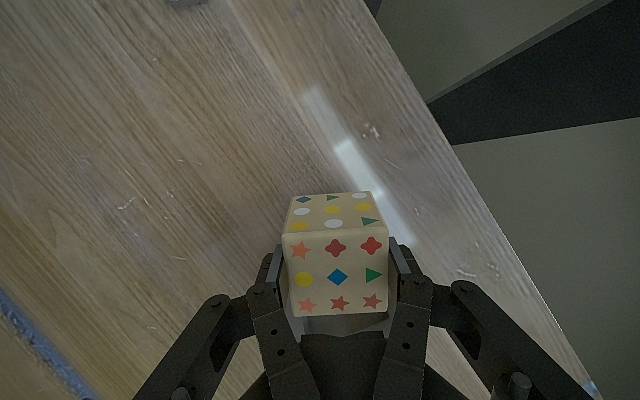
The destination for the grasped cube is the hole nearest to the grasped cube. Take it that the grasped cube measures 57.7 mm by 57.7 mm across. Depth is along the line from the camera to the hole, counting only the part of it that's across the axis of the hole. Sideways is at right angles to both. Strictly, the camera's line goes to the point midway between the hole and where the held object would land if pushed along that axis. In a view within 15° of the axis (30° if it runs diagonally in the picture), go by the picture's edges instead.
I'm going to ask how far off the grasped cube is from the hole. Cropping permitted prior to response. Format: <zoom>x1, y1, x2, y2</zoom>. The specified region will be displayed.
<zoom>240, 170, 460, 390</zoom>
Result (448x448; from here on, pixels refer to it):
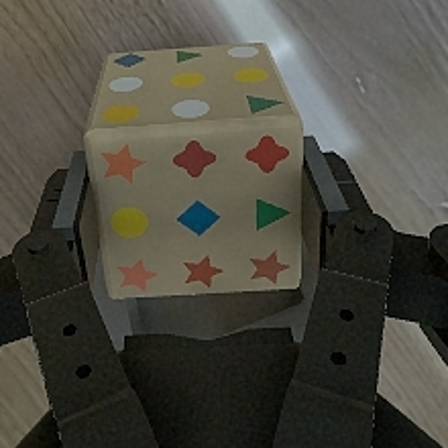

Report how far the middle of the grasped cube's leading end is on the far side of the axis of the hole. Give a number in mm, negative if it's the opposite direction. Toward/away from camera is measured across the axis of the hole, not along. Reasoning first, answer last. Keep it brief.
Leading end at (198, 232), hole at (197, 255)
Gap along the axis ≈ 16.1 mm
Pushed straight in, it lands at (210, 253)
Its miss has a component of 6.0 px towards the camera
Scale that way ≈ 2.53 px/mm
Offset = 6.0 / 2.53 = 2.4 mm
=> -2.4

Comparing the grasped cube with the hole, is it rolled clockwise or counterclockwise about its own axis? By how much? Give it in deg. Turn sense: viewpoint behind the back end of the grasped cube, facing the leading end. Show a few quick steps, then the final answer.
Across its leading end, its midline runs from (116, 237) to (282, 227)
Matched to the hole, that would run from (116, 248) to (277, 217)
So it's rolled about 11° clockwise
=> clockwise, 11 degrees

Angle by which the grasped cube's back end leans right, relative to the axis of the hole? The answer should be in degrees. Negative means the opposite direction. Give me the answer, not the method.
20

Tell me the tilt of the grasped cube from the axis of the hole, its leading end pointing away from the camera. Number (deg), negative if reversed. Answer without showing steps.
-15

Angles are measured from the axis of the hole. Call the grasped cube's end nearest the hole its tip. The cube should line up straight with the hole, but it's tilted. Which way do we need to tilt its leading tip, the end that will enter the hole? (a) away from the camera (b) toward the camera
a

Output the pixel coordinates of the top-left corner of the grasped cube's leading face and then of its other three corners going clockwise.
(122, 188), (268, 179), (300, 291), (108, 302)

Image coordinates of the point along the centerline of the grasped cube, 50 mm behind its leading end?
(189, 102)

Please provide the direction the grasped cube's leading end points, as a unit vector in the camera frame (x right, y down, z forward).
[0.08, 0.92, 0.38]

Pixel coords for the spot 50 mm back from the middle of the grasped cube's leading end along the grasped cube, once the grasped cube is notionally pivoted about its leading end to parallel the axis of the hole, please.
(152, 147)
